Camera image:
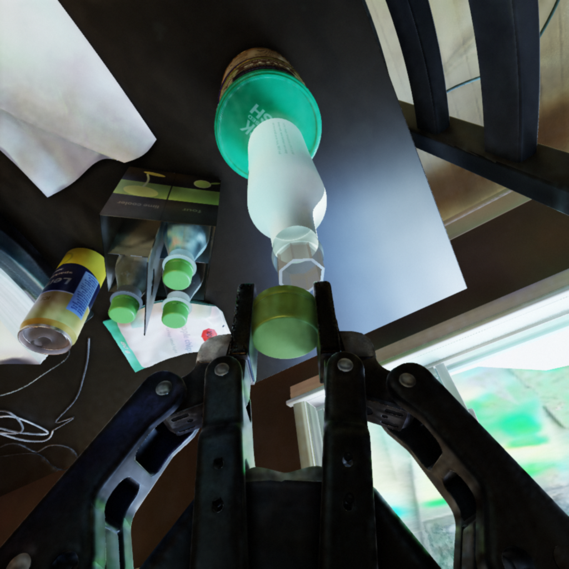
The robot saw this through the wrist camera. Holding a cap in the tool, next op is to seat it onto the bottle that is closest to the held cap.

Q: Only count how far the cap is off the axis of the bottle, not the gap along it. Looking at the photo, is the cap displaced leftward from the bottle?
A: Yes
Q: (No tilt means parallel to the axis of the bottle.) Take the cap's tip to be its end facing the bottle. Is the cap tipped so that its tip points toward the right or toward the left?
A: Its tip points toward the right.
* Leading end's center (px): (285, 308)
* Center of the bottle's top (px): (301, 276)
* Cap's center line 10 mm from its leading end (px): (285, 327)
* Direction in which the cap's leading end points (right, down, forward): [-0.01, -0.68, 0.73]
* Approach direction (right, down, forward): [-0.09, -0.68, 0.73]
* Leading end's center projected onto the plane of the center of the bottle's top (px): (281, 278)
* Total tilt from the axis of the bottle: 5°
